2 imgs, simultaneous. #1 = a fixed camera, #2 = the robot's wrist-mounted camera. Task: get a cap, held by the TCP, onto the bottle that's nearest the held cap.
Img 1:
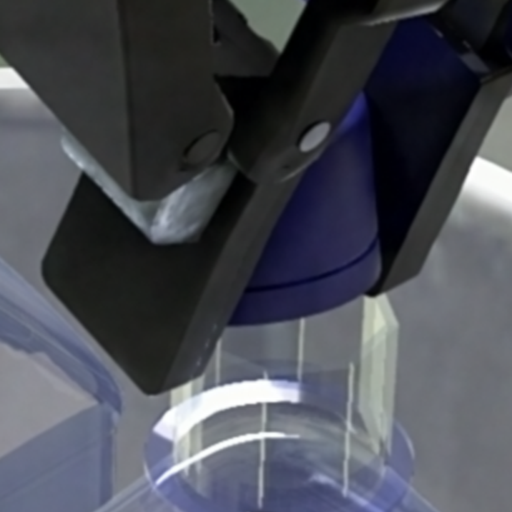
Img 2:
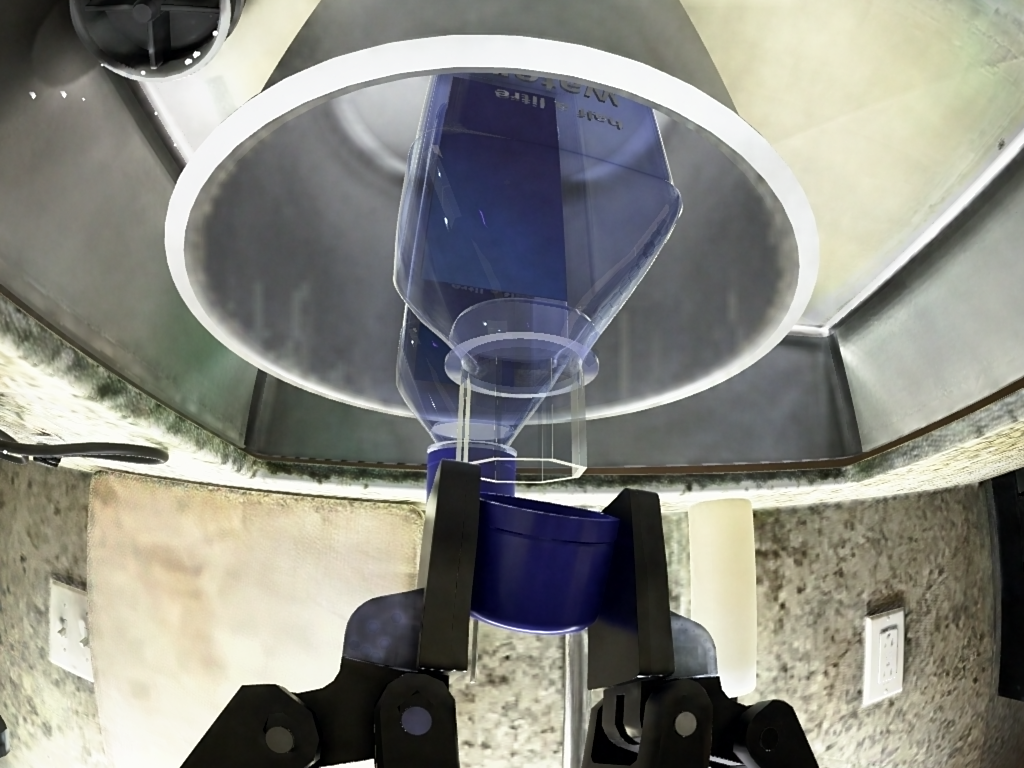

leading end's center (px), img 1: x=243, y=275
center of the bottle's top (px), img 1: x=286, y=310
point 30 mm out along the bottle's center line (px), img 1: x=296, y=95
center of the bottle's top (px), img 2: x=520, y=472
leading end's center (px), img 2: x=541, y=505
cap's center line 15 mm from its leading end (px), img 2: x=527, y=577
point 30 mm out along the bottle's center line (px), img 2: x=518, y=627
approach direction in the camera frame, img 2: [0.02, -0.93, 0.36]
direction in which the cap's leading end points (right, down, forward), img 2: [0.18, -0.97, 0.16]
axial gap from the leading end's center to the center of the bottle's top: 6.2 mm
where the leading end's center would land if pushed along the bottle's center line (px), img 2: x=541, y=475
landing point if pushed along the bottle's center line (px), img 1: x=241, y=318
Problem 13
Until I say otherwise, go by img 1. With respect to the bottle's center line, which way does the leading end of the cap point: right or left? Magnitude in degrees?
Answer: right, 5.8 deg
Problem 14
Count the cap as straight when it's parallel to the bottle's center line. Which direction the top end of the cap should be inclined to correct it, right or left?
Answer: It should be inclined to the right.
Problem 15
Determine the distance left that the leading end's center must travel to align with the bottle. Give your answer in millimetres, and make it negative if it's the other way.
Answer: -5.1
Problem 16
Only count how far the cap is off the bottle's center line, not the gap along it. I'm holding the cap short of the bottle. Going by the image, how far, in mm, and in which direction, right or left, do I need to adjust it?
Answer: 5.1 mm, right
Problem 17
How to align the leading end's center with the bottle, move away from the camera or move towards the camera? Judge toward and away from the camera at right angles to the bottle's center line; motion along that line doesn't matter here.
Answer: away
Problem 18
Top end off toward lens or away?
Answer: away
